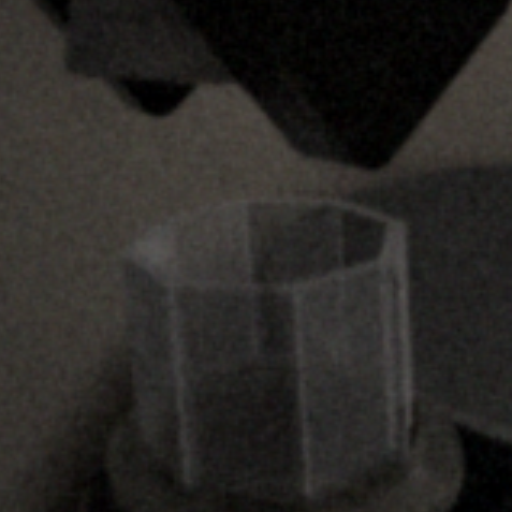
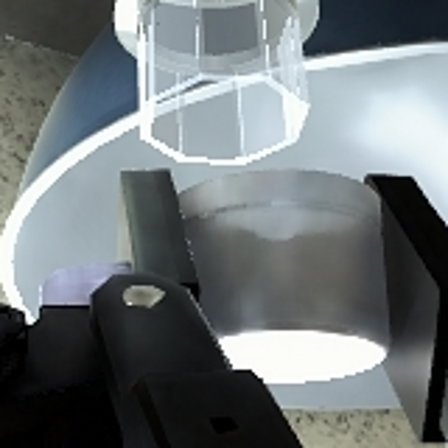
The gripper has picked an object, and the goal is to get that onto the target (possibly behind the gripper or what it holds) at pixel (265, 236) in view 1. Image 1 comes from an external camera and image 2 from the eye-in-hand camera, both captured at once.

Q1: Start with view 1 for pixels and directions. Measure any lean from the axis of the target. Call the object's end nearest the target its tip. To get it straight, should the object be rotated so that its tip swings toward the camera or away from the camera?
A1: Away from the camera

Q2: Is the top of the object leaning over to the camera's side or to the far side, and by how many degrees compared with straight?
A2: To the far side, 4 degrees.

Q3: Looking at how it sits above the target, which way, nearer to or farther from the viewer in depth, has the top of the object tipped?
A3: Away from the viewer

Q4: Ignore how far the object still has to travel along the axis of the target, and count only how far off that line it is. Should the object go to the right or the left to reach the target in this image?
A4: The right

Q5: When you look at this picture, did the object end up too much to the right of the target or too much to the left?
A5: left

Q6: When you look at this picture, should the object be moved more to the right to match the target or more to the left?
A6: right

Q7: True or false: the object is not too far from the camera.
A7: False

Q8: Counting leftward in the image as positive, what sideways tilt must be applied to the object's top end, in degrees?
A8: 5°

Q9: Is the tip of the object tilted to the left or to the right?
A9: The tip is tilted to the left.

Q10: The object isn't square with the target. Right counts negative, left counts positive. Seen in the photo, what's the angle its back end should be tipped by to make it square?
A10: 5°
